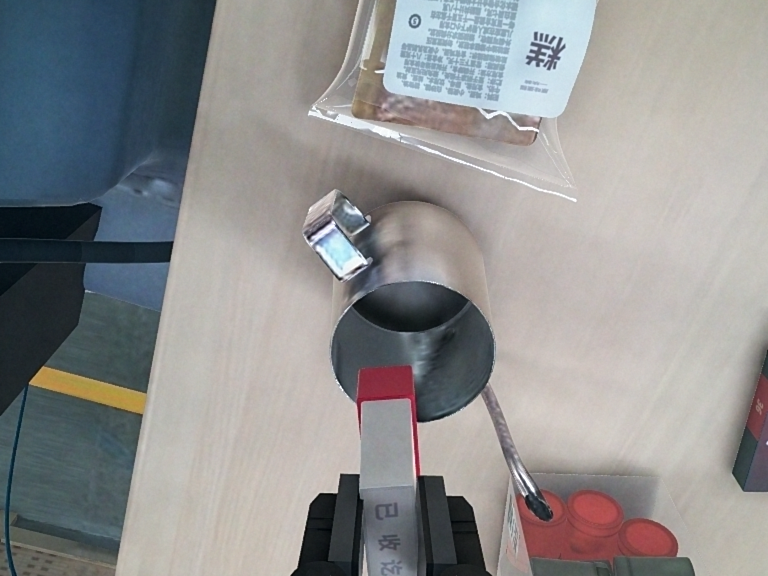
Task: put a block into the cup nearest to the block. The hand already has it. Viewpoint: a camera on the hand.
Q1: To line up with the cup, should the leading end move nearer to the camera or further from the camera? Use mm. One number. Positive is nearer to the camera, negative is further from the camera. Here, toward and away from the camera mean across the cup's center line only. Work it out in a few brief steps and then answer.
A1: Leading end at [389, 418], cup at [412, 355]
Gap along the axis ≈ 34.7 mm
Pushed straight in, it lands at [390, 364]
Its miss has a component of 8.7 px further from the camera
Scale that way ≈ 2.27 px/mm
Offset = 8.7 / 2.27 = 3.8 mm
=> +3.8
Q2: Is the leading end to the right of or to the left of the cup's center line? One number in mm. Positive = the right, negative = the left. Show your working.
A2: Leading end at [389, 418], cup at [412, 355]
Gap along the axis ≈ 34.7 mm
Pushed straight in, it lands at [390, 364]
Its miss has a component of 22.6 px to the left
Scale that way ≈ 2.63 px/mm
Offset = 22.6 / 2.63 = 8.6 mm
=> -8.6
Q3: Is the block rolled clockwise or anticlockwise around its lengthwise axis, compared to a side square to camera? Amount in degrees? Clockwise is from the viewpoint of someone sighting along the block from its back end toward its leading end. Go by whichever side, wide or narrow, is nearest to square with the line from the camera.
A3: Anticlockwise, 3 deg
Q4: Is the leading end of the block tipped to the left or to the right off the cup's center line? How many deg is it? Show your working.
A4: Leading end at [389, 418]
50 mm back along its center line: [390, 507]
If it were straight, that would be at [388, 526]
The difference has a component of 3.0 px to the right
At about 3.68 px/mm, that's 3.0 / 3.68 = 0.8 mm
Its back end leans asin(0.8 / 50) = 1° that way, so its leading end points to the left
=> Left, 1 deg
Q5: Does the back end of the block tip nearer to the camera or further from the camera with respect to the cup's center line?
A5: Nearer
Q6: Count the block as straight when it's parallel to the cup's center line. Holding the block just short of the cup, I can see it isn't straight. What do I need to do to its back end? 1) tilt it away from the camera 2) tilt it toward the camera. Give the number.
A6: 1
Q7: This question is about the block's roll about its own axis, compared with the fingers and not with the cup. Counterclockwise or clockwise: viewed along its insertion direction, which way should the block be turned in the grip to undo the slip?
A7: It should be turned clockwise in the grip.
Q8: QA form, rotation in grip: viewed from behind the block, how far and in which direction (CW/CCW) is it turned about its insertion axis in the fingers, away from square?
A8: 6° CCW
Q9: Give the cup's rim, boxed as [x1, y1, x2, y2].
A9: [331, 281, 494, 422]
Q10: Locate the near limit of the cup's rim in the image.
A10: [411, 281]
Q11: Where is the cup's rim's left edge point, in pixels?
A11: [331, 356]
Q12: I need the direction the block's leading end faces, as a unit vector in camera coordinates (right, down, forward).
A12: [0.00, -0.31, 0.95]
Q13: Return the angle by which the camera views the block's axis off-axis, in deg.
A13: 28 deg
